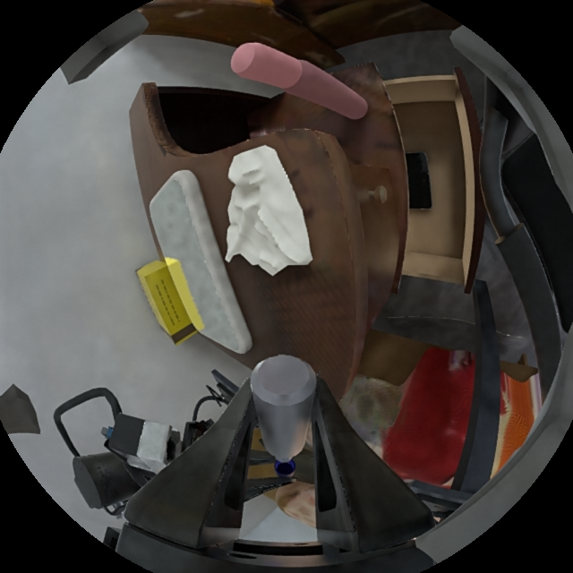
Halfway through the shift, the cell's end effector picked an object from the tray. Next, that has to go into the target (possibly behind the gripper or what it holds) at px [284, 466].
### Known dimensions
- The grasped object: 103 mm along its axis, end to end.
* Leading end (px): (283, 454)
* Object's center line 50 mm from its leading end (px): (283, 429)
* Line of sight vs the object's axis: 18°
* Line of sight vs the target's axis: 11°
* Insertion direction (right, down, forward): [-0.01, 0.85, 0.52]
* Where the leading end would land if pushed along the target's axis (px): (283, 461)
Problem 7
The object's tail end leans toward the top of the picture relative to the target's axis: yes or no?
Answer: Yes
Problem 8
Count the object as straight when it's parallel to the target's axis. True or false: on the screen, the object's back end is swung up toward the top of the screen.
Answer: True
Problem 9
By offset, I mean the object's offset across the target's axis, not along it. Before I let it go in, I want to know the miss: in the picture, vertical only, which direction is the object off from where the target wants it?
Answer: Up
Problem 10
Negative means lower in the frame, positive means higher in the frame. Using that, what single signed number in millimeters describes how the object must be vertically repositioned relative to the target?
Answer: -4.4 mm
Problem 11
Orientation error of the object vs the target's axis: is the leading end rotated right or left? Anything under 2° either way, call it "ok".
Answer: ok
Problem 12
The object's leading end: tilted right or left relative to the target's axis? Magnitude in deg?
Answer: 0°
